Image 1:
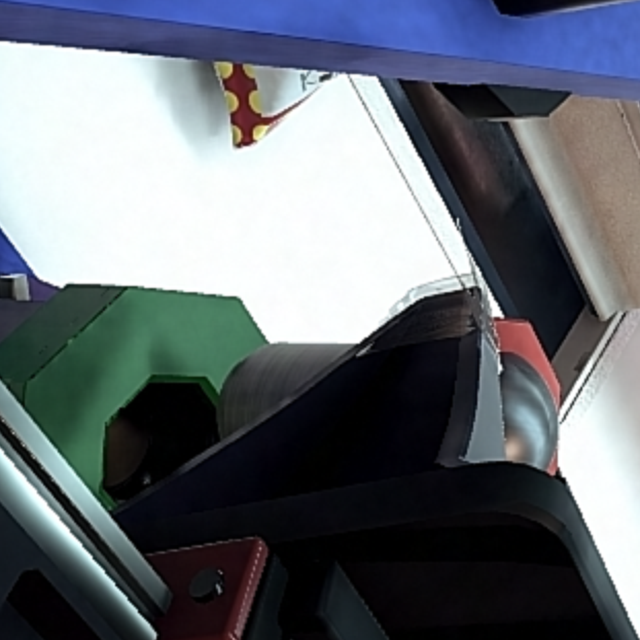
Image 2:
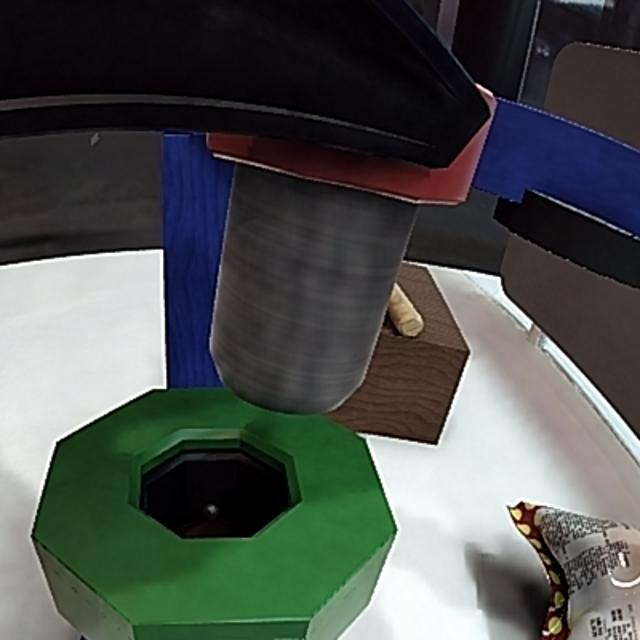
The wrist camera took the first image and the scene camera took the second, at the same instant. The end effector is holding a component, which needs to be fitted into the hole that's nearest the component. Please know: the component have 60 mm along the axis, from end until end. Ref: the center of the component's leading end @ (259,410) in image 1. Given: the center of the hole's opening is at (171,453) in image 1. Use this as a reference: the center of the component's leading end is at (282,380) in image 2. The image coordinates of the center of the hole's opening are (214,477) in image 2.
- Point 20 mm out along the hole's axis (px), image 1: (238,469)
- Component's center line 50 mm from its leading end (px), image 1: (489,427)
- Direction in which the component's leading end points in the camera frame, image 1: [-0.78, 0.03, 0.63]
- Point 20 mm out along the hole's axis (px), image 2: (217,382)
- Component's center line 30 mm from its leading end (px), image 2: (322,206)
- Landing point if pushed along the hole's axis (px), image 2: (272,464)
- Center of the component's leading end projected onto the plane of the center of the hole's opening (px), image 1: (198,399)
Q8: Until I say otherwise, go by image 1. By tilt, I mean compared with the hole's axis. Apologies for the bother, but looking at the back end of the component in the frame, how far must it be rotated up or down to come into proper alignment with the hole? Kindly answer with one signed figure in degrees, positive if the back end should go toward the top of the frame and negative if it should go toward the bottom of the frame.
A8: -4°
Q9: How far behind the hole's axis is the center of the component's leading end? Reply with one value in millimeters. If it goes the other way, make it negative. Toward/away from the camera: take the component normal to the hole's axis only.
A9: +3.1
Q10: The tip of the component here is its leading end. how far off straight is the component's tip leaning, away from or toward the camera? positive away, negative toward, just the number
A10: -2°
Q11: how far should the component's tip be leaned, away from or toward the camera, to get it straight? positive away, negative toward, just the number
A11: +2°
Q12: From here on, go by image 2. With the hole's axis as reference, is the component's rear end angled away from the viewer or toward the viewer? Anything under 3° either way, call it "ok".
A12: ok
